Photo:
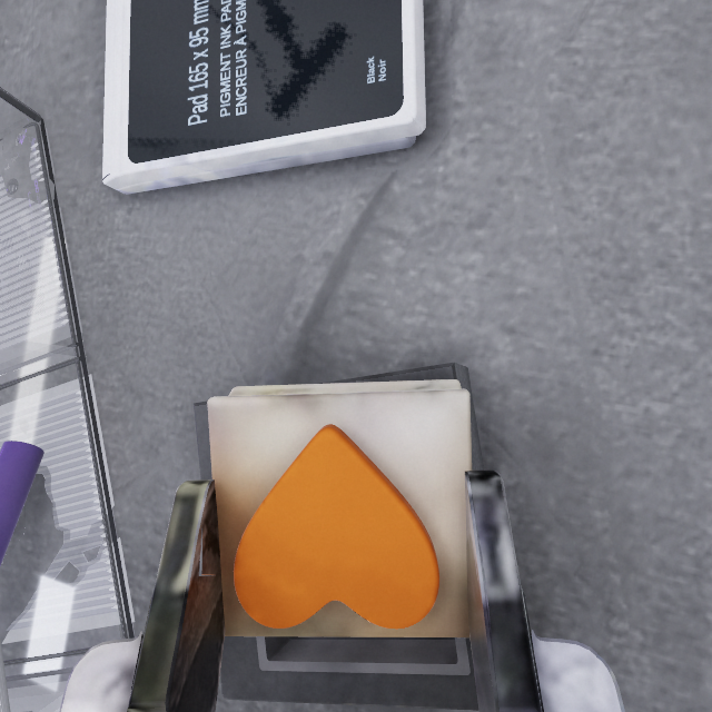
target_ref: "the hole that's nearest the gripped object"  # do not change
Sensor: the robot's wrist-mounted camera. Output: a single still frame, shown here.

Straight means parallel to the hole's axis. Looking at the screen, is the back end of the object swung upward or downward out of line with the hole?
downward
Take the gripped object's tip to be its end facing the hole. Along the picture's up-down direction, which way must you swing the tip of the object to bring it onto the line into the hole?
Downward
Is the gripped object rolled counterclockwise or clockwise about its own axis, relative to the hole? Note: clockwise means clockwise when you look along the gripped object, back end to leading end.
clockwise
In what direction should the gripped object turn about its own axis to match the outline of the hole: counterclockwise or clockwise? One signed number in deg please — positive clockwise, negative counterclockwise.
-7
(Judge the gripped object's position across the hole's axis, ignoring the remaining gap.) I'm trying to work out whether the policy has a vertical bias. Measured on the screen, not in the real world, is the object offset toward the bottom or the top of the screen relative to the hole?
Top
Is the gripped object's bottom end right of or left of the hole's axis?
right
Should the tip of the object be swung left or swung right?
It should be swung right.
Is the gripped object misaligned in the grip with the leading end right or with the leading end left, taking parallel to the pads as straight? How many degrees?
0 deg
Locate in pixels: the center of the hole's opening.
(344, 562)
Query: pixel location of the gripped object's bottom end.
(349, 487)
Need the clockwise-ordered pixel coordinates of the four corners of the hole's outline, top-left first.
(247, 475), (428, 456), (458, 664), (267, 661)
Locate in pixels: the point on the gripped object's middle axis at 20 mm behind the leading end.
(340, 522)
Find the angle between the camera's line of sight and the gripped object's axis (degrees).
19 deg
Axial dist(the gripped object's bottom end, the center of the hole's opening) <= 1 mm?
no
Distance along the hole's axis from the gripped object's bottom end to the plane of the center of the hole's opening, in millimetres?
19.4 mm
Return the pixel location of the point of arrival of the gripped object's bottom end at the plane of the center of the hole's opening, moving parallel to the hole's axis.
(374, 475)
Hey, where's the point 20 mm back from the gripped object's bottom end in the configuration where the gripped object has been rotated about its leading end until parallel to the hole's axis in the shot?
(315, 505)
